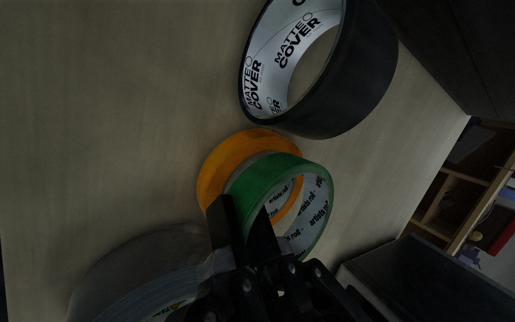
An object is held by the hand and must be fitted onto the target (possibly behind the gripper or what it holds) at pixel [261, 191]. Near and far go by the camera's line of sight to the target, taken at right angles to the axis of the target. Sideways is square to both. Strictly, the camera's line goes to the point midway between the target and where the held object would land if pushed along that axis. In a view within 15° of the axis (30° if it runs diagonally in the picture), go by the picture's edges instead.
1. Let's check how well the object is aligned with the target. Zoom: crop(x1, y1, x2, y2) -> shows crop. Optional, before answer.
crop(130, 42, 410, 322)
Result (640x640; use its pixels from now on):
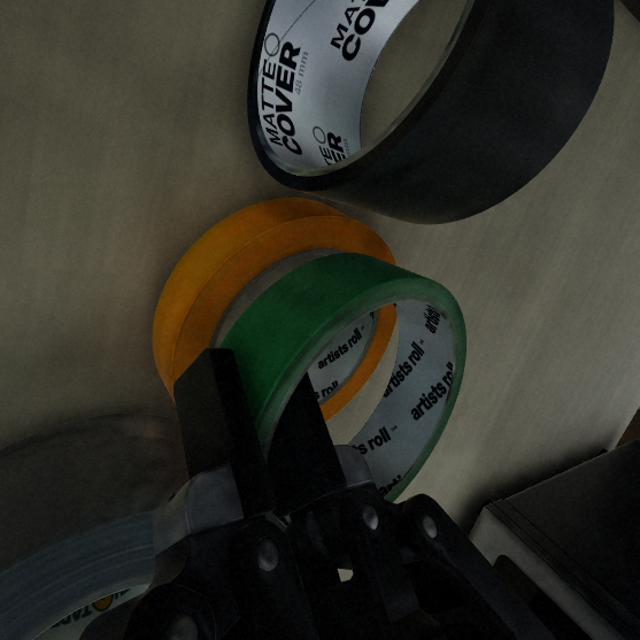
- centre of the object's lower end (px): [320, 380]
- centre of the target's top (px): [301, 342]
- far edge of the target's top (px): [355, 396]
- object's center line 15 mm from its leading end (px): [350, 403]
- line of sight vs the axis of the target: 47.1°
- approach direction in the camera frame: [-0.52, -0.39, 0.76]
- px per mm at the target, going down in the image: 2.5
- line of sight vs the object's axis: 51.7°
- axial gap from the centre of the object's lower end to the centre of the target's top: 28.6 mm
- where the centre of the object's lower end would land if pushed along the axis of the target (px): [278, 338]
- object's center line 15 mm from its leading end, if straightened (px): [347, 407]
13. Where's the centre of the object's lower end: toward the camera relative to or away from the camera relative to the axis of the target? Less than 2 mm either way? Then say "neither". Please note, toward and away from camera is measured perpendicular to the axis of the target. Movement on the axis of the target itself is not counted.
toward
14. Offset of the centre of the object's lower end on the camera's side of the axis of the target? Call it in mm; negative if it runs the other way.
11.0
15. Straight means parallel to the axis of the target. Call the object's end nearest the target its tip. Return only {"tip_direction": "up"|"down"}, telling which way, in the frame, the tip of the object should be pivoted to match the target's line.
{"tip_direction": "up"}
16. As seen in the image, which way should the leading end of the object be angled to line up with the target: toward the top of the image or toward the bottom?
top
